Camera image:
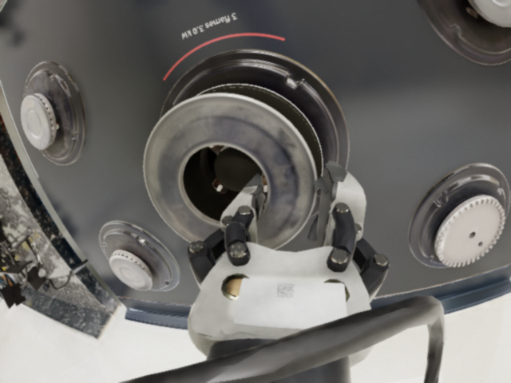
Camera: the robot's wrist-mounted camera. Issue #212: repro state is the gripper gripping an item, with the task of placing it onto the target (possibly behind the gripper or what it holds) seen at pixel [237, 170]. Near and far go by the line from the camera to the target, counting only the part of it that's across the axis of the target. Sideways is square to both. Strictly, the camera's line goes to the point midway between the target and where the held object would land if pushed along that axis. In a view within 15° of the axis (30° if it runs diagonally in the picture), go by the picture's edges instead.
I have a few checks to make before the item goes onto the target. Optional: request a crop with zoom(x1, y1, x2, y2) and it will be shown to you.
zoom(60, 0, 360, 300)
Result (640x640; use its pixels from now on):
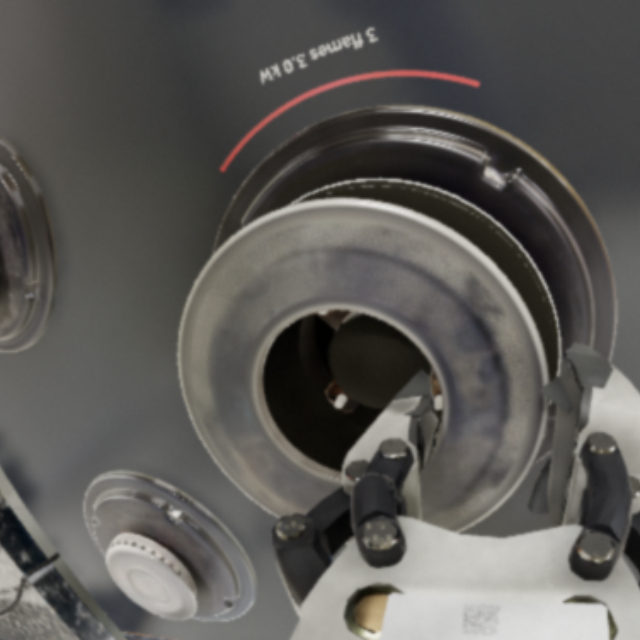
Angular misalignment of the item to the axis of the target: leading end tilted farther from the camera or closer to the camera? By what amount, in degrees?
farther, 3 degrees
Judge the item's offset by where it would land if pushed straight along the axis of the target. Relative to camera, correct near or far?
Near
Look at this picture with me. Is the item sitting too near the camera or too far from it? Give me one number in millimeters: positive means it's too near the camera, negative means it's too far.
-6 mm
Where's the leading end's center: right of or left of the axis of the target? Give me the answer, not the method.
left
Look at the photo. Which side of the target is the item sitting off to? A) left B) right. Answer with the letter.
A
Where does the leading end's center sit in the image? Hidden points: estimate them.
(349, 396)
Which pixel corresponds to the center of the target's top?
(378, 363)
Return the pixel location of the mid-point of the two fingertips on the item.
(492, 396)
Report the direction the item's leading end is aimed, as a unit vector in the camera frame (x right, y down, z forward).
[0.16, -0.47, 0.87]
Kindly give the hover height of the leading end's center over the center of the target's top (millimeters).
20 mm
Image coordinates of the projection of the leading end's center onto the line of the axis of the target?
(364, 389)
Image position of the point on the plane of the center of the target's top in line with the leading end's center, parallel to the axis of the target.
(364, 370)
